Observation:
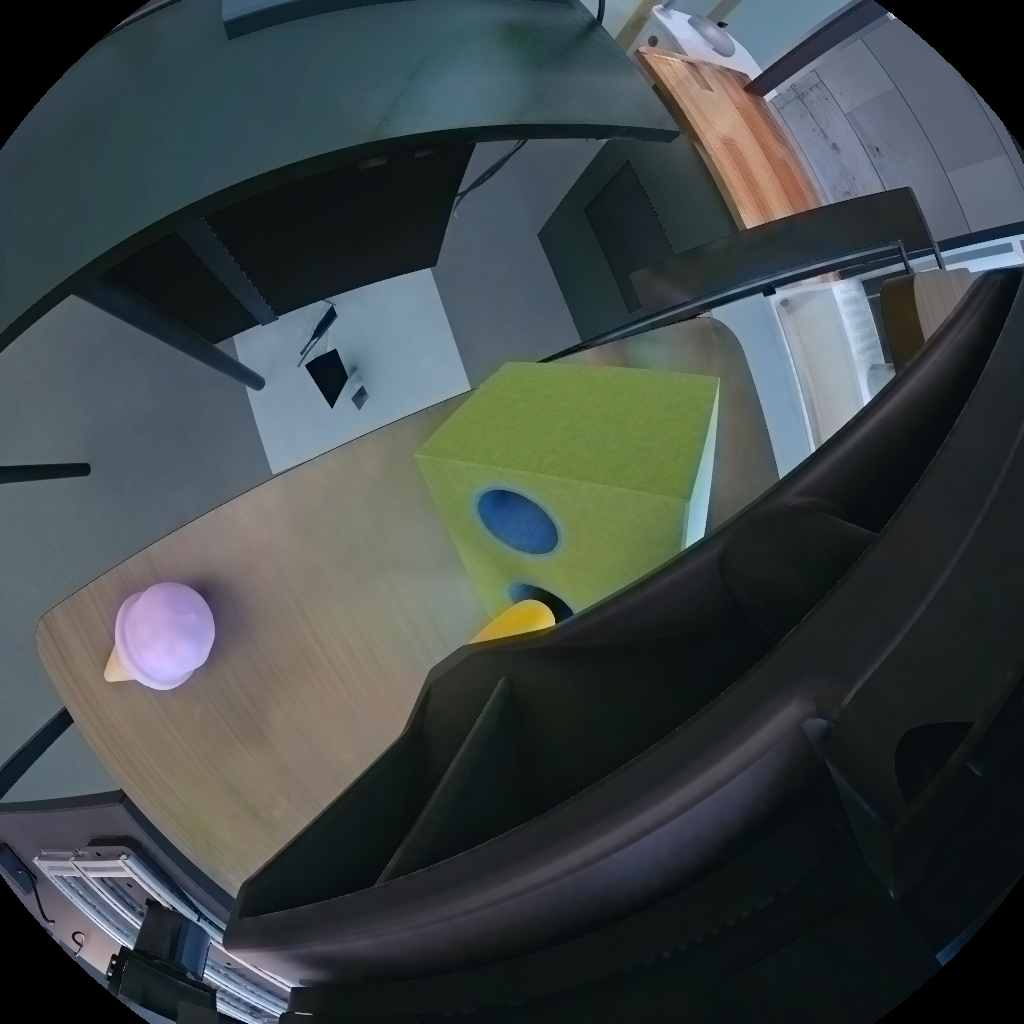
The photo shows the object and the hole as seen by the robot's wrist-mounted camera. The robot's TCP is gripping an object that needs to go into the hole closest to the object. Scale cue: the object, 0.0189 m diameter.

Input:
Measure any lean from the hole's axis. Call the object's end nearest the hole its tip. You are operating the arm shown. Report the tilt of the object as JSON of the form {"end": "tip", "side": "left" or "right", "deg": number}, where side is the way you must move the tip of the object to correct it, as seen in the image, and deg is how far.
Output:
{"end": "tip", "side": "left", "deg": 7}
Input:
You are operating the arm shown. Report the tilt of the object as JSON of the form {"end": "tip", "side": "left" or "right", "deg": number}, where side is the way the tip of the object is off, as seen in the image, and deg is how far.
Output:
{"end": "tip", "side": "right", "deg": 7}
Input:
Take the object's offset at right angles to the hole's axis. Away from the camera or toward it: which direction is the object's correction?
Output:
Away from the camera.
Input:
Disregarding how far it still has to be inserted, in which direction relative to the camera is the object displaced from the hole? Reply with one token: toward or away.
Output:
toward
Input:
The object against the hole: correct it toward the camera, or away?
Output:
away
